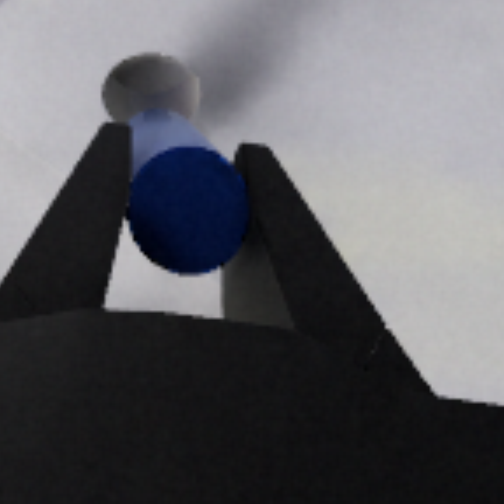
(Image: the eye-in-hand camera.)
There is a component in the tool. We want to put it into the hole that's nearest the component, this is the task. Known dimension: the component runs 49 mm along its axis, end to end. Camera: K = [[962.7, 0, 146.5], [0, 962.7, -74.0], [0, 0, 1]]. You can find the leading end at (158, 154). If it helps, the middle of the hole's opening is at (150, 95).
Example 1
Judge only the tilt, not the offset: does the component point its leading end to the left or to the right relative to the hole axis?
Left

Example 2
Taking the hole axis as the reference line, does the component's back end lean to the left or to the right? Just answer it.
Right

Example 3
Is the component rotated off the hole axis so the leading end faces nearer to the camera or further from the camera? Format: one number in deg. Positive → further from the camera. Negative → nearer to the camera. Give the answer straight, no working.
29

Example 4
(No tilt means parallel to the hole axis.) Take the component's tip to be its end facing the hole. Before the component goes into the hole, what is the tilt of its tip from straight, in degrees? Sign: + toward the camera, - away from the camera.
-29°

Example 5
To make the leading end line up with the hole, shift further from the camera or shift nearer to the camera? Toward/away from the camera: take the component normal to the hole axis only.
Nearer

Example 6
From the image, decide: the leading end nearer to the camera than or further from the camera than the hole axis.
Further
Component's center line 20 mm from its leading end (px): (169, 173)
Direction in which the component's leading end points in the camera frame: [-0.07, 0.09, 0.99]
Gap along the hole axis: 8.9 mm
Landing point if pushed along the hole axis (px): (158, 124)
